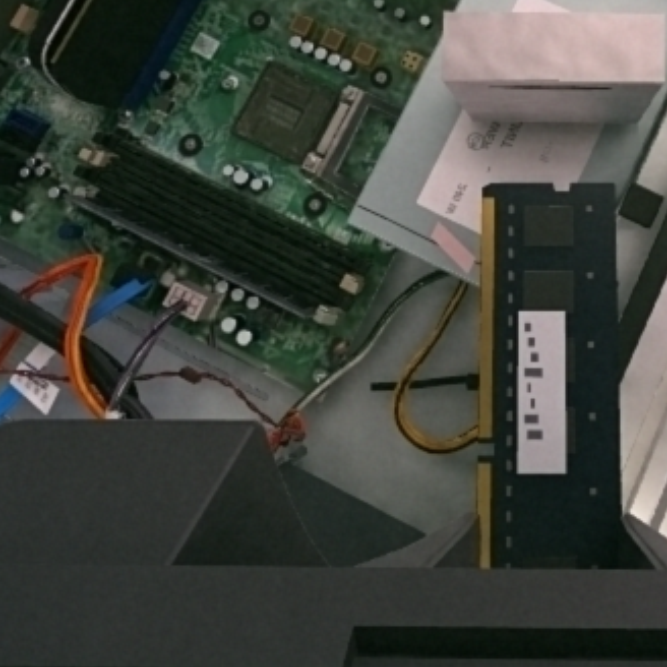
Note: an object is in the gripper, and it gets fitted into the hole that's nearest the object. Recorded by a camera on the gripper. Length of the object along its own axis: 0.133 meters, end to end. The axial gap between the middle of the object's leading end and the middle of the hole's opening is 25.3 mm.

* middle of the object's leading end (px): (548, 182)
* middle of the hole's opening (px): (550, 87)
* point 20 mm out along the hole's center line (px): (548, 166)
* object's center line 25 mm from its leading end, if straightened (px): (546, 295)
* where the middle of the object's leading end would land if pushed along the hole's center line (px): (550, 74)
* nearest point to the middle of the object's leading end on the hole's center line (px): (548, 187)

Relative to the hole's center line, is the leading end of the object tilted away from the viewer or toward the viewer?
away

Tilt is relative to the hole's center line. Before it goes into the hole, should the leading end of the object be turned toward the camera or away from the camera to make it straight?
toward

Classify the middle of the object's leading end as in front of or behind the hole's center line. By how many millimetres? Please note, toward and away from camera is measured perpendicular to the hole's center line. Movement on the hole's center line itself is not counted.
Can't tell exactly from this view: somewhere between 19.0 mm in front and 8.0 mm in front. I'd look again from closer, or from another side.

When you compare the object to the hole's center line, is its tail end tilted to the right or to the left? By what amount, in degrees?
1 deg right

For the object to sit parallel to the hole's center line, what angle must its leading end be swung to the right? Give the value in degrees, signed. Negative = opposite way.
1
